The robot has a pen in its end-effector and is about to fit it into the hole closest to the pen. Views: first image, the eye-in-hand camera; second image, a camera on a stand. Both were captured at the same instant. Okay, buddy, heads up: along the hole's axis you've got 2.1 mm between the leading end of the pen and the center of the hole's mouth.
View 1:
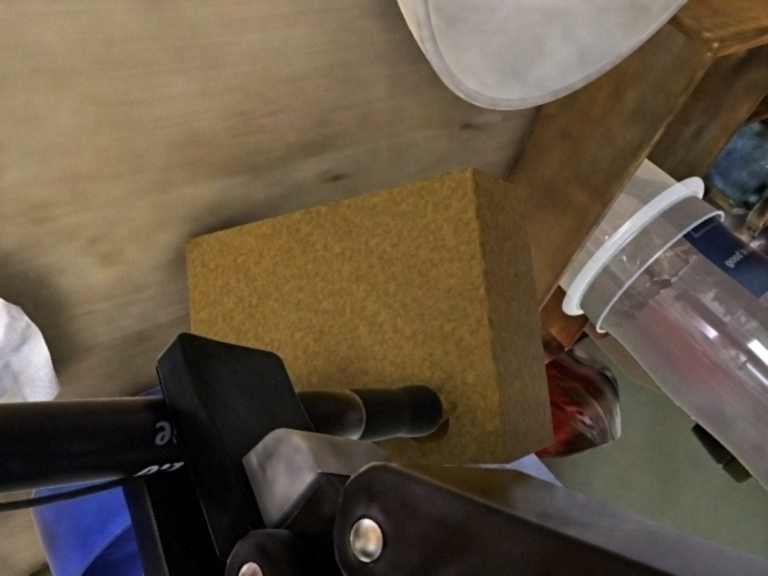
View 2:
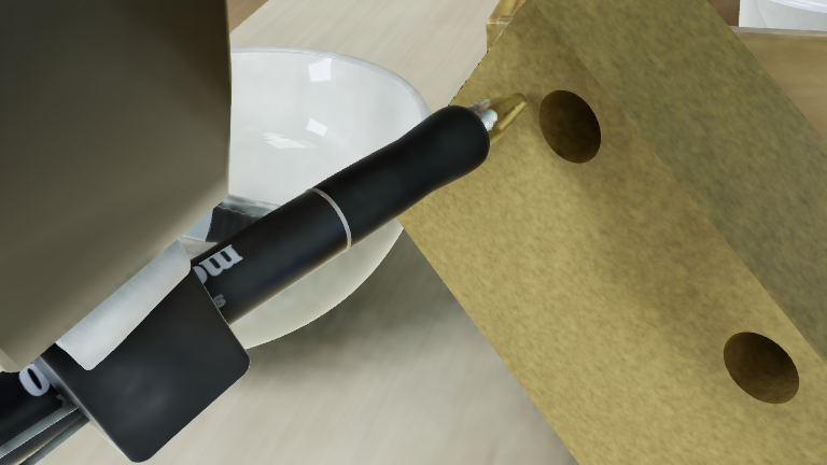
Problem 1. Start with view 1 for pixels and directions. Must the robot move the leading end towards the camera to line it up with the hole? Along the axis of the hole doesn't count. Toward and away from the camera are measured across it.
no

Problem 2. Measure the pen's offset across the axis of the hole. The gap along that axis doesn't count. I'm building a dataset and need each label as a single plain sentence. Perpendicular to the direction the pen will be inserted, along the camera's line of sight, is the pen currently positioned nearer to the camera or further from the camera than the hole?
It is positioned nearer to the camera.

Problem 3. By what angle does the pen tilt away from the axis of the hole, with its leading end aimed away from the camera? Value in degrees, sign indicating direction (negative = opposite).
-1

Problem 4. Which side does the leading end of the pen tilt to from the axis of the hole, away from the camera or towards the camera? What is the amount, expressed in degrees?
1 deg towards

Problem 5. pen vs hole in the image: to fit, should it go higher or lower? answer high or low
low

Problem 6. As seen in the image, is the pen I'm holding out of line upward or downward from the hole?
upward
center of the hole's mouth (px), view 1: (425, 419)
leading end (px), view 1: (452, 407)
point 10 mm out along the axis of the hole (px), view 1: (406, 423)
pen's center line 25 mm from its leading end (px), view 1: (399, 411)
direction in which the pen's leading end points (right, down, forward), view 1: [0.56, 0.09, 0.82]
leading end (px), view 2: (522, 99)
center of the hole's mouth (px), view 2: (569, 127)
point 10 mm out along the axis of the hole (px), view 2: (532, 148)
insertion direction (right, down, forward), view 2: [0.72, -0.43, 0.54]
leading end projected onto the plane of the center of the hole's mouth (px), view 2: (529, 95)
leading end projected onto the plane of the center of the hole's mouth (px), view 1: (456, 406)

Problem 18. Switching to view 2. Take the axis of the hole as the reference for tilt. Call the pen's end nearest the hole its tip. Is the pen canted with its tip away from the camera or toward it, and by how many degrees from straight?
Tip toward the camera, 3°
